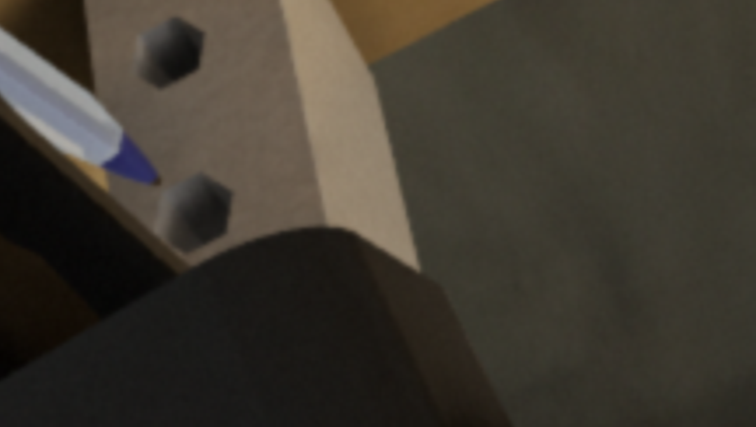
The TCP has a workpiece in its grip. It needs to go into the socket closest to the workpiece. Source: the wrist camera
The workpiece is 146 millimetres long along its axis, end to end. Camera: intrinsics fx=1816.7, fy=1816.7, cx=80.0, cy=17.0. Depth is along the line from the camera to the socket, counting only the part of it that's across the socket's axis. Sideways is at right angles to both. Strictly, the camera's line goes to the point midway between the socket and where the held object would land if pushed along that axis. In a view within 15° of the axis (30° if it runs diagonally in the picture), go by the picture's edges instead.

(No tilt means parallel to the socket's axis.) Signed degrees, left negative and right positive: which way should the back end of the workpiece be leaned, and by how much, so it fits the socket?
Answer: +9.7°

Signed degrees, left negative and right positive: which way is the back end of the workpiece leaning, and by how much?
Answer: -9.7°

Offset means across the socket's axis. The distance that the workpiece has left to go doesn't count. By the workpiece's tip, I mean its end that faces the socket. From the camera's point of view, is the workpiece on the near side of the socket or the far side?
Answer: The near side.
